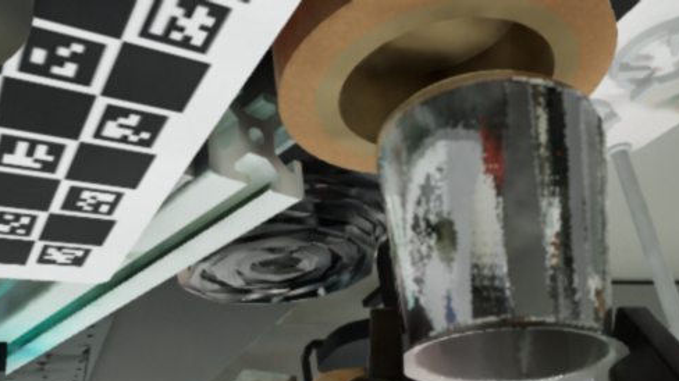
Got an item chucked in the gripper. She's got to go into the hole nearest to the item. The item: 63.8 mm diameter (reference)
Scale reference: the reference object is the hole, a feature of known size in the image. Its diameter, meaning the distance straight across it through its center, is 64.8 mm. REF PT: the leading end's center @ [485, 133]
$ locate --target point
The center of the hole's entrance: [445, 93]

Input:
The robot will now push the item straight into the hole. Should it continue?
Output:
Not yet. Swing the item's back end 8° to the right and 6° further from the camera, pivoting on its leading end. Shift the item 8.5 mm to the left. Then push it straight in.
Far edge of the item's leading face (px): [494, 184]
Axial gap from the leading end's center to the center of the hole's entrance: 16.8 mm
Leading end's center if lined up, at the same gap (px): [456, 141]
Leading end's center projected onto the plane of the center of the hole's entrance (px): [473, 85]
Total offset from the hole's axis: 8.5 mm
